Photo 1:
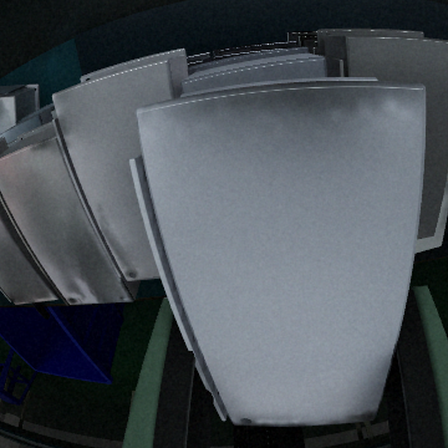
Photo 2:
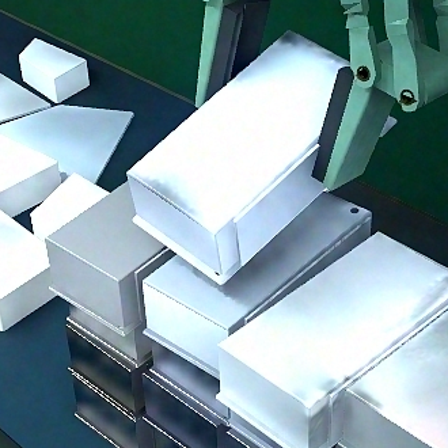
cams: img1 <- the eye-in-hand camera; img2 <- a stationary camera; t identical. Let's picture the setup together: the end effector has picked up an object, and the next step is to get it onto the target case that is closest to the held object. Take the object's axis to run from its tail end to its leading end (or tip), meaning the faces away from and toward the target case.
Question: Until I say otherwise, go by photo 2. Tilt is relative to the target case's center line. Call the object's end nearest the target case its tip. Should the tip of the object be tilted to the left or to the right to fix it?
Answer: The tip should be tilted to the left.

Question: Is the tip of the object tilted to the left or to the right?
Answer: The tip is tilted to the right.

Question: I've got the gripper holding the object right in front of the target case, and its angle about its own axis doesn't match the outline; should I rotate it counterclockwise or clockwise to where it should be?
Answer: Rotate it 3° counterclockwise.

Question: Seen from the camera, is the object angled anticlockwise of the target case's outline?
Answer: No

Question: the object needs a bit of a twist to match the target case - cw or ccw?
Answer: ccw

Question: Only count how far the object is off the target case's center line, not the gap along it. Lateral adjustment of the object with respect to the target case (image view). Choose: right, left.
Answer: Left

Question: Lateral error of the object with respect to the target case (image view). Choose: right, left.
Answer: Right

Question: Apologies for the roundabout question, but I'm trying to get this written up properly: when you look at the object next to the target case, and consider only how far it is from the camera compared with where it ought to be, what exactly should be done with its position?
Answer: Move it closer to the camera

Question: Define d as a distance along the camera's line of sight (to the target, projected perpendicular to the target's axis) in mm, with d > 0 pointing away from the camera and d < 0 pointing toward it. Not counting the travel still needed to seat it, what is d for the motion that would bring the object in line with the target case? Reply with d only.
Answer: -7

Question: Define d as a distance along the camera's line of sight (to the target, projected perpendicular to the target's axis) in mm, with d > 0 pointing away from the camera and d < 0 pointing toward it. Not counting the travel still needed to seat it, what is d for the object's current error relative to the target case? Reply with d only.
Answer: 7

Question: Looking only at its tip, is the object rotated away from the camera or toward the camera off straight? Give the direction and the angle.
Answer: Away from the camera, 15°
